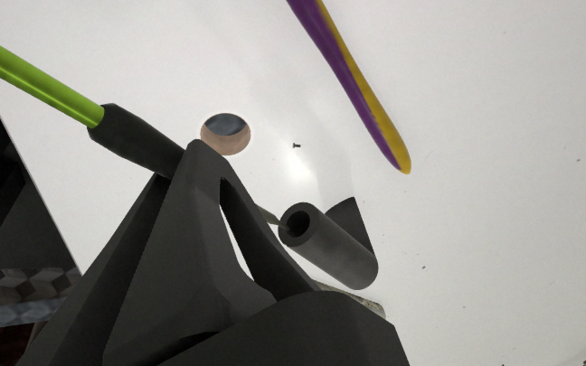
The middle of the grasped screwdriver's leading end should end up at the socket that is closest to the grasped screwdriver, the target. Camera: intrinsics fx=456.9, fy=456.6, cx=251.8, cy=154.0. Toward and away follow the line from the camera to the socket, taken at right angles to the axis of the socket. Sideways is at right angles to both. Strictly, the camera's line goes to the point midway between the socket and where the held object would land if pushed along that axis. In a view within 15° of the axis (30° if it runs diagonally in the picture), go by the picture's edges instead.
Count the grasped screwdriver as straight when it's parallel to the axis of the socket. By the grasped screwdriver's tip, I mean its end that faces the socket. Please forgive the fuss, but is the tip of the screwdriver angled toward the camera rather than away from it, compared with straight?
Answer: No
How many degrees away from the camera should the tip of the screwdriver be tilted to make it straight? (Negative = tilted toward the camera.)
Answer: -5°
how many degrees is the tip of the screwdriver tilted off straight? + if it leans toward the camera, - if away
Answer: -5°
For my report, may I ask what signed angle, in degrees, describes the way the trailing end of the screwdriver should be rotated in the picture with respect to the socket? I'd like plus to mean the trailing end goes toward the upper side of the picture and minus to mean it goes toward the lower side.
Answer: +3°
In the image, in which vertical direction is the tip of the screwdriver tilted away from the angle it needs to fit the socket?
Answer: Up
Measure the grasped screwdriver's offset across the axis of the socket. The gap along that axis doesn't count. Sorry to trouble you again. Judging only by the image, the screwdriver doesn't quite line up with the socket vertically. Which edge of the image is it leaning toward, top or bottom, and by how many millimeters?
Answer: Bottom, 3.4 mm
